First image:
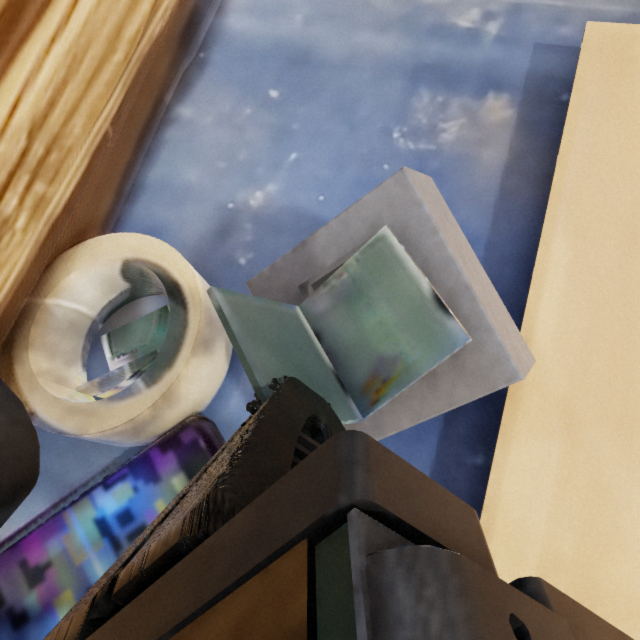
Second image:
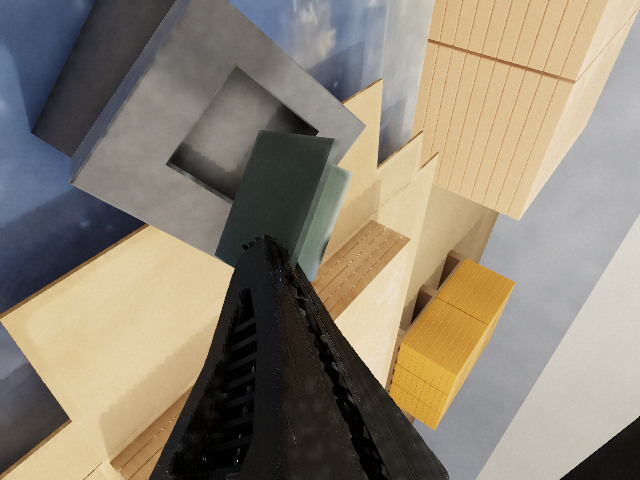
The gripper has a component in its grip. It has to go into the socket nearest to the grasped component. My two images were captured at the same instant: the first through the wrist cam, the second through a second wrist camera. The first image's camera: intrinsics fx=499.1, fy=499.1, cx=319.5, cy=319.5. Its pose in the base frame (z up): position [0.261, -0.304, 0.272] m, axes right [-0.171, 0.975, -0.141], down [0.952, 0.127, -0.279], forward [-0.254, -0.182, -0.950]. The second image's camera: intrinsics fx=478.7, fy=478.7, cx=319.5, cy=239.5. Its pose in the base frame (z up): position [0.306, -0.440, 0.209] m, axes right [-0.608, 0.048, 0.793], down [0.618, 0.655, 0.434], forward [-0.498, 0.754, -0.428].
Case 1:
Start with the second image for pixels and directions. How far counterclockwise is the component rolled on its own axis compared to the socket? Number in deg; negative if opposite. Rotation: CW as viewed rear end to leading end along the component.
11
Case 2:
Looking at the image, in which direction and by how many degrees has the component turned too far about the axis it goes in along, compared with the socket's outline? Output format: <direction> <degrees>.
counterclockwise 11
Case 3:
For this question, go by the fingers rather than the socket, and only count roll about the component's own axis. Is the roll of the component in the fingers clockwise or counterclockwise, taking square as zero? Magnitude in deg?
2° clockwise
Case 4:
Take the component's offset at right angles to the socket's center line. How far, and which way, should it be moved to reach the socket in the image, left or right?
5.5 mm left
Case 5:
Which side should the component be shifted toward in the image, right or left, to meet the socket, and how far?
Left, 5.5 mm
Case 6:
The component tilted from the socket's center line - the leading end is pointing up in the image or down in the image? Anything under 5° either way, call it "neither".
Down
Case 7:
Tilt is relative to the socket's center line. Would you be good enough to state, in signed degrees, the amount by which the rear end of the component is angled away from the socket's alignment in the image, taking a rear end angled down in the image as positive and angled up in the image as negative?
-9°
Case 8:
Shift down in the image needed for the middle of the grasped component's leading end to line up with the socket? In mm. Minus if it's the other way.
-16.3
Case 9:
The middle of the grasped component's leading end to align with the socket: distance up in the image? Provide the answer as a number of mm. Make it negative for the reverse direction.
16.3
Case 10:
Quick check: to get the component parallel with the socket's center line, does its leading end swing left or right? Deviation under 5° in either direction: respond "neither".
Right
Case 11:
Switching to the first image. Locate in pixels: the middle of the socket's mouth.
(365, 310)
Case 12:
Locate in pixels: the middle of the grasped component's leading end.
(375, 323)
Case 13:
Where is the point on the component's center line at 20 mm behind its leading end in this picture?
(342, 316)
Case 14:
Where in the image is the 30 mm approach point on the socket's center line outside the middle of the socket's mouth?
(327, 320)
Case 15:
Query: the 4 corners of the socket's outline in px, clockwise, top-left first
(297, 286), (383, 228), (443, 338), (349, 386)
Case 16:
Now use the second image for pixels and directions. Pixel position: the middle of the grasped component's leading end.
(287, 210)
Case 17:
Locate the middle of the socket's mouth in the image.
(246, 147)
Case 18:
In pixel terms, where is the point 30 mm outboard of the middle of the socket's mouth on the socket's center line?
(270, 170)
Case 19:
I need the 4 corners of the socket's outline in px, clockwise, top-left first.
(235, 62), (319, 131), (255, 218), (165, 164)
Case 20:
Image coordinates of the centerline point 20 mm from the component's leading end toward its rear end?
(317, 222)
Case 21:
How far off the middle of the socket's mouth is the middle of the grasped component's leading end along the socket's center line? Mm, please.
30.2 mm
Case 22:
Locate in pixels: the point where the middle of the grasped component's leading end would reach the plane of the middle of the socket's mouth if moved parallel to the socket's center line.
(261, 183)
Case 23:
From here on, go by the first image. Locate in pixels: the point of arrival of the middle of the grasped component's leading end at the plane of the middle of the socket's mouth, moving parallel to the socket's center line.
(408, 312)
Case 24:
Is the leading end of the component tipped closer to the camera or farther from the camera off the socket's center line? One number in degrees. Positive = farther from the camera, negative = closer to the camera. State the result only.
-1
